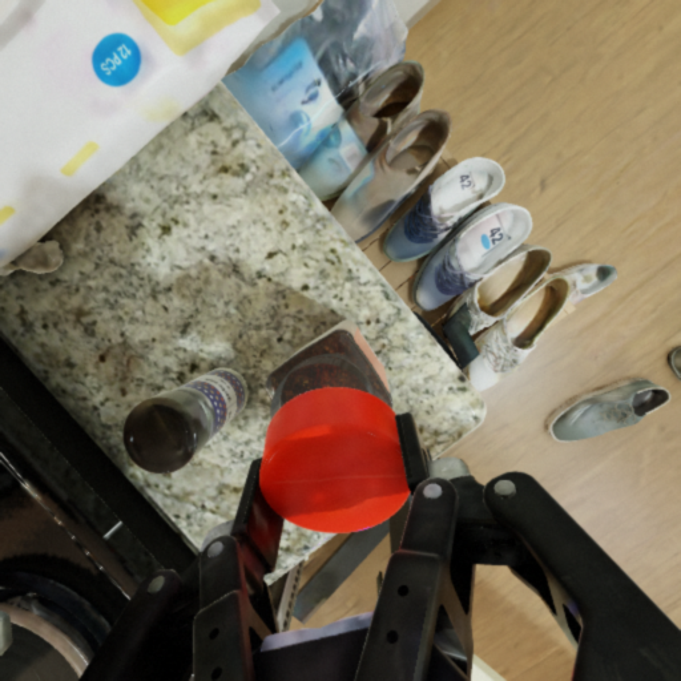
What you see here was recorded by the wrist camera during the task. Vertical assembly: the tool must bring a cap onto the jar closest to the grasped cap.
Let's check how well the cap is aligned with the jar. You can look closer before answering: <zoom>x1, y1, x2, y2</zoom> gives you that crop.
<zoom>200, 310, 440, 550</zoom>
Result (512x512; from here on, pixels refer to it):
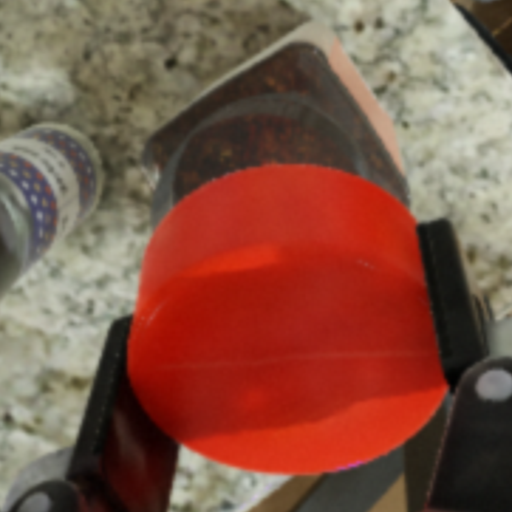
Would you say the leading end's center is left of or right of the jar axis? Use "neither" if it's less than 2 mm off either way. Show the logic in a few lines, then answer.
Leading end at (288, 280), jar at (260, 224)
Gap along the axis ≈ 30.0 mm
Pushed straight on, it lands at (298, 231)
Its miss has a component of 39.1 px right
Scale that way ≈ 4.45 px/mm
Offset = 39.1 / 4.45 = 8.8 mm
=> Right
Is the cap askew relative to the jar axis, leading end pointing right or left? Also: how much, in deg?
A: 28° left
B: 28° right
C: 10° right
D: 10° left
D
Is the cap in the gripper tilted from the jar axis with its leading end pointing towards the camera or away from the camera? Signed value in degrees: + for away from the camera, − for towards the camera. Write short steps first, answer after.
Leading end at (288, 280)
20 mm back along its center line: (289, 363)
If it were straight, that would be at (279, 324)
The difference has a component of 39.1 px away from the camera
At about 5.67 px/mm, that's 39.1 / 5.67 = 6.9 mm
Its tail end leans asin(6.9 / 20) = 20° that way, so its leading end points towards the camera
=> -20
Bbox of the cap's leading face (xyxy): [142, 160, 434, 381]
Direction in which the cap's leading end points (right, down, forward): [-0.02, -0.49, 0.87]
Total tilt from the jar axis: 23°
